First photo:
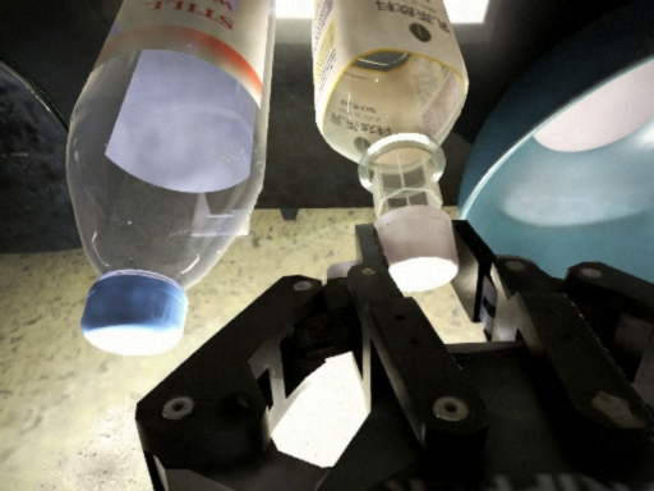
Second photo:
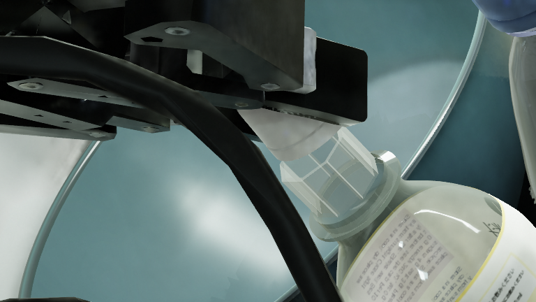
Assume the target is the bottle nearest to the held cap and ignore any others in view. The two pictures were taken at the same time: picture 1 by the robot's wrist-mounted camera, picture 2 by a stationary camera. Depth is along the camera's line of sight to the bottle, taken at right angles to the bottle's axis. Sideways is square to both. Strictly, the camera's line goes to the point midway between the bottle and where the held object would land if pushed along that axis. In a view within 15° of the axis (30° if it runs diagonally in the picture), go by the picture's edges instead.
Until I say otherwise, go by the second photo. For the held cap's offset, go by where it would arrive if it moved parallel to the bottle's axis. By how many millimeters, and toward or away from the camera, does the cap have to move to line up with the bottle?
6.3 mm toward the camera.
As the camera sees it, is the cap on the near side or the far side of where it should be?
the far side
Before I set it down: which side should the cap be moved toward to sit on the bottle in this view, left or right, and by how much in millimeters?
Left, 6.0 millimeters
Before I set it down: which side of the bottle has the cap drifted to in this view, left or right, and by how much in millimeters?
Right, 6.0 millimeters
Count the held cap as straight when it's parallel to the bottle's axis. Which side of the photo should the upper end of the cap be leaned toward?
The left.
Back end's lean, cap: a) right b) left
a
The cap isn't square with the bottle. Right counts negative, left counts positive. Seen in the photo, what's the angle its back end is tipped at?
-3°
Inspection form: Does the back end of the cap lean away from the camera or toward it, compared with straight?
The back end leans 3° away from the camera.
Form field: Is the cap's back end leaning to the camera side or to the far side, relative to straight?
The back end leans 3° to the far side.
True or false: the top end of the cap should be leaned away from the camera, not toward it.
False
